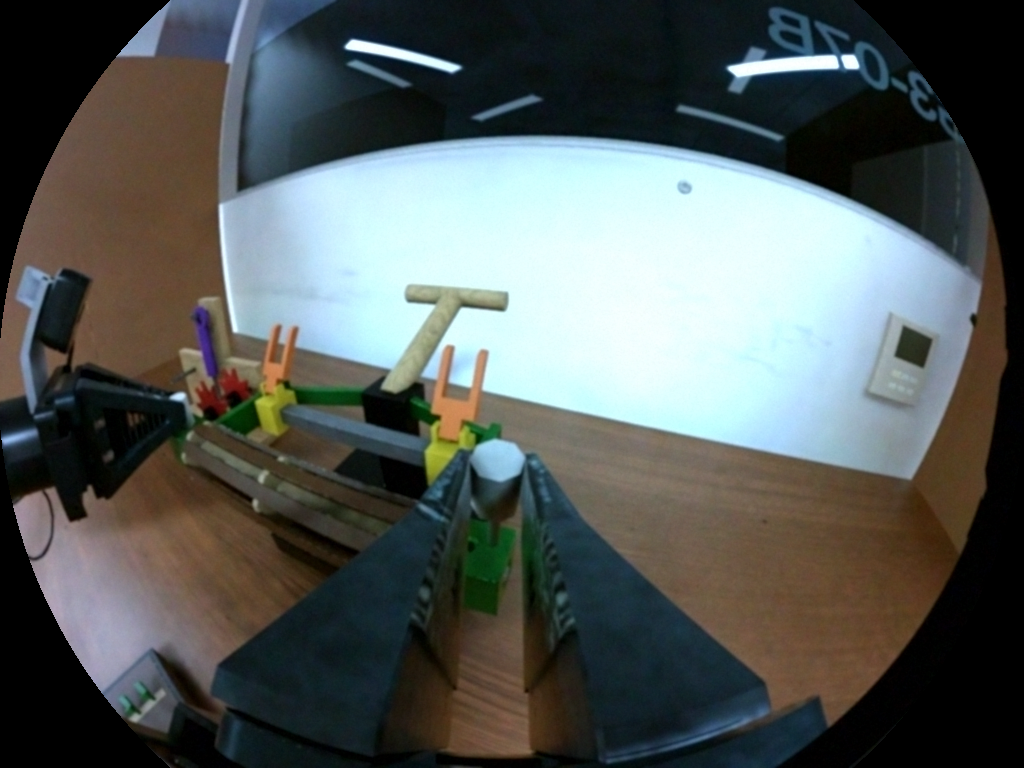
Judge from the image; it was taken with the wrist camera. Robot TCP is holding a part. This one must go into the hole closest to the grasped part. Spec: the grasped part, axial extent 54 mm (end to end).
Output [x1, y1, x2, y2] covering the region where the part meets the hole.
[440, 470, 570, 600]
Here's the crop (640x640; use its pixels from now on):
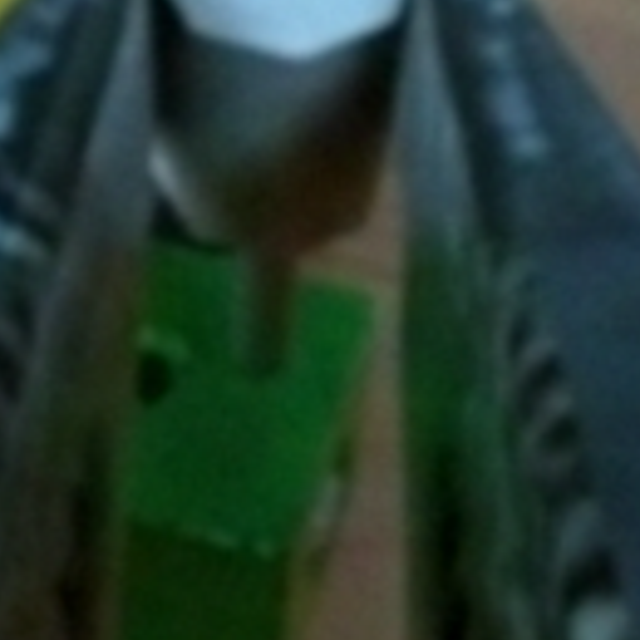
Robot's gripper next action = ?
Tilt the part's top 12° away from the viewer, pivoting on its bottom. Shift the part 9.3 mm to the left and 2.7 mm away from the viewer. Then push it straight in.
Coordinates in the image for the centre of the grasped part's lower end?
(261, 376)
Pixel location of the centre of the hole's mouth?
(143, 368)
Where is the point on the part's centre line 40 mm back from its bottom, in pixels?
(276, 92)
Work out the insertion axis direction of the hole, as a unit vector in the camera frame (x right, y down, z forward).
[-0.06, 0.90, 0.43]
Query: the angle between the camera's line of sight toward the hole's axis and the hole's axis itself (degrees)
38°
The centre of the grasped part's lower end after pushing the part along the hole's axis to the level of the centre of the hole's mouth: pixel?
(260, 396)
